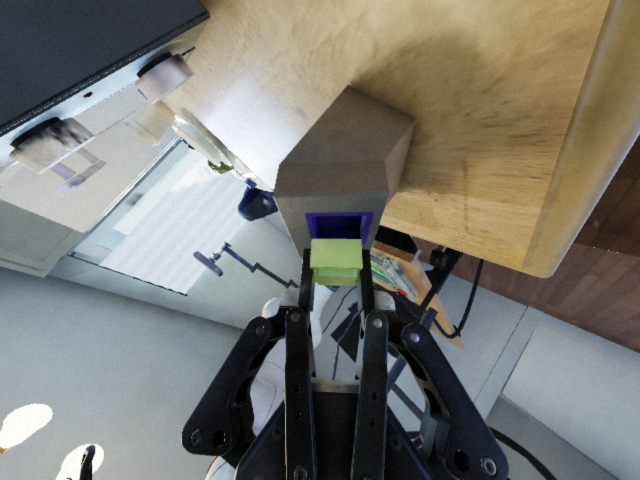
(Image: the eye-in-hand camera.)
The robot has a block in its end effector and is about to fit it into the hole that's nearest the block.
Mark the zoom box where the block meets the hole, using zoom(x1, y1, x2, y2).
zoom(290, 200, 390, 300)
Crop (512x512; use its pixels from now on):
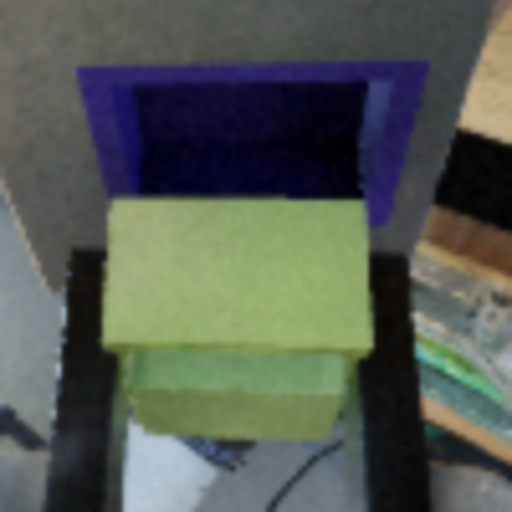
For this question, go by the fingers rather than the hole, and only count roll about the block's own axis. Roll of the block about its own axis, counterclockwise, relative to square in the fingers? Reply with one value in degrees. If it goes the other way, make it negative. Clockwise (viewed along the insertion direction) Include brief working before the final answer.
Across its leading end, its midline runs from [123, 245] to [352, 248]
Square in the fingers, that would run from [123, 244] to [352, 248]
So it's rolled about 1° counterclockwise
Answer: +1
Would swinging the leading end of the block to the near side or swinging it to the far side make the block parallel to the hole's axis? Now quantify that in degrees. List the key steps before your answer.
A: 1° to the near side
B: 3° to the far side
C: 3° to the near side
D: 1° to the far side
If it were straight, the block would be seen about 64° from end-on
It's seen about 67° from end-on
Its tail end leans 67 - 64 = 3° to the far side, so its leading end points to the near side
Answer: B
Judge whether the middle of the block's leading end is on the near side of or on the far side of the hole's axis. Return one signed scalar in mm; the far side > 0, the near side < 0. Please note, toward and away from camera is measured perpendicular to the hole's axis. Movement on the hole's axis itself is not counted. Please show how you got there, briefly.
Leading end at [236, 246], hole at [249, 156]
Gap along the axis ≈ 13.6 mm
Pushed straight in, it lands at [236, 163]
Its miss has a component of 6.7 px to the far side
Scale that way ≈ 3.58 px/mm
Offset = 6.7 / 3.58 = 1.9 mm
Answer: +1.9
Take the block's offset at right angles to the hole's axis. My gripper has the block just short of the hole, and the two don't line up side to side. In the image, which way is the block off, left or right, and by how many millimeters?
Left, 1.9 mm
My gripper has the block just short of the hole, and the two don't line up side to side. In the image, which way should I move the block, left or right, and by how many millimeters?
Right, 1.9 mm
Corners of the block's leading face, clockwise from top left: [110, 196], [365, 198], [341, 288], [134, 284]
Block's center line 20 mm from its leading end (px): [235, 387]
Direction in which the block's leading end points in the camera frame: [0.04, -0.91, 0.42]
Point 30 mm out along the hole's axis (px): [250, 353]
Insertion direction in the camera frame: [0.04, -0.88, 0.48]
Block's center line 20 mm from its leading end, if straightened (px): [236, 384]
